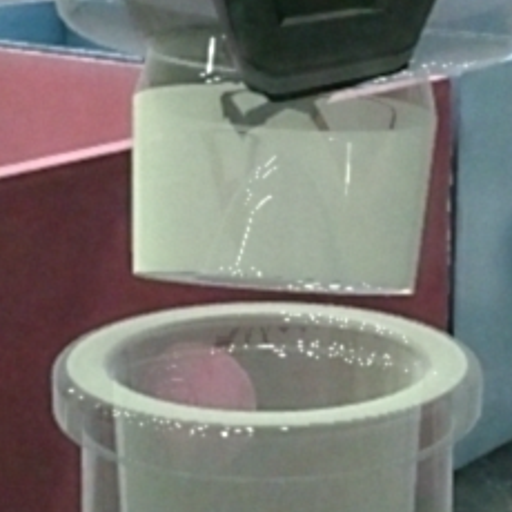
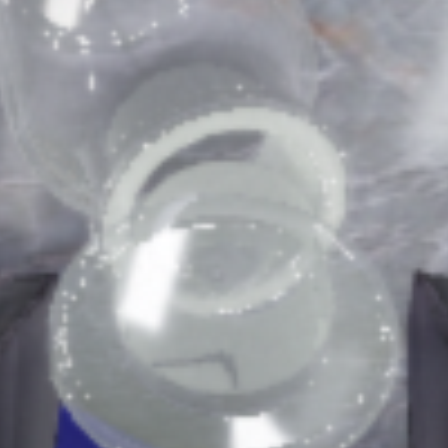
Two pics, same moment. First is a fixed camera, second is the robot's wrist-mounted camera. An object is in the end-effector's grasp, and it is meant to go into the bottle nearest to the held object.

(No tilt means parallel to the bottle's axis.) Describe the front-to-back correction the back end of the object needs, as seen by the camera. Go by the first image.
Leaning toward the camera
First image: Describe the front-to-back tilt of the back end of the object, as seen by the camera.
Leaning away from the camera
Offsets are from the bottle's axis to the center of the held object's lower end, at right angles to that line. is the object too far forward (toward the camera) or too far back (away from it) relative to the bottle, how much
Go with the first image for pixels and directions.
too far back, 2.0 mm
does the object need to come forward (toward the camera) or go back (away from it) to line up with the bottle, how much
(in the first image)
forward, 2.0 mm
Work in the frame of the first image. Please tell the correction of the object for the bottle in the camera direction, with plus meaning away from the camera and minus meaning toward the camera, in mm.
-2.0 mm
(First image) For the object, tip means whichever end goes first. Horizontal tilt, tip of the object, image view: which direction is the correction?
Right
